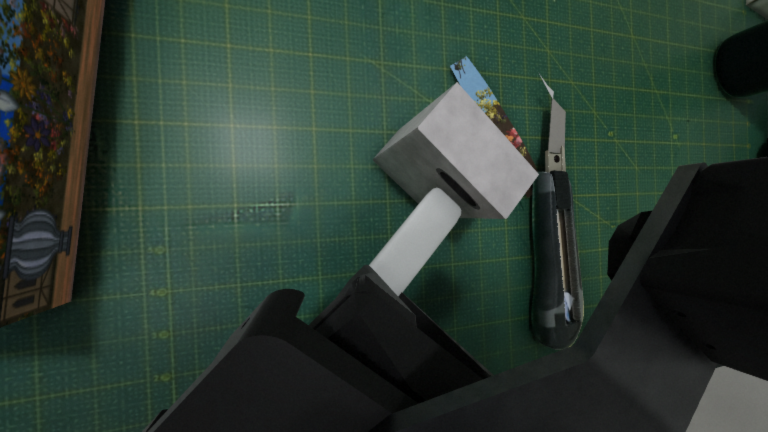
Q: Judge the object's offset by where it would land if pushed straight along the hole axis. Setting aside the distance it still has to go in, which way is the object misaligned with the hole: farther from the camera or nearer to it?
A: Farther
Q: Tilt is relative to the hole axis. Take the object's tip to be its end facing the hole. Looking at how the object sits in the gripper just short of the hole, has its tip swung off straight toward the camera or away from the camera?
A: Its tip has swung 4° toward the camera.
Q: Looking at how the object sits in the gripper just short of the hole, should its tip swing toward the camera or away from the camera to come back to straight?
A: Its tip should swing 4° away from the camera.
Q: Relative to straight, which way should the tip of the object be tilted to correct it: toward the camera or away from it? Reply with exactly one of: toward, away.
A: away
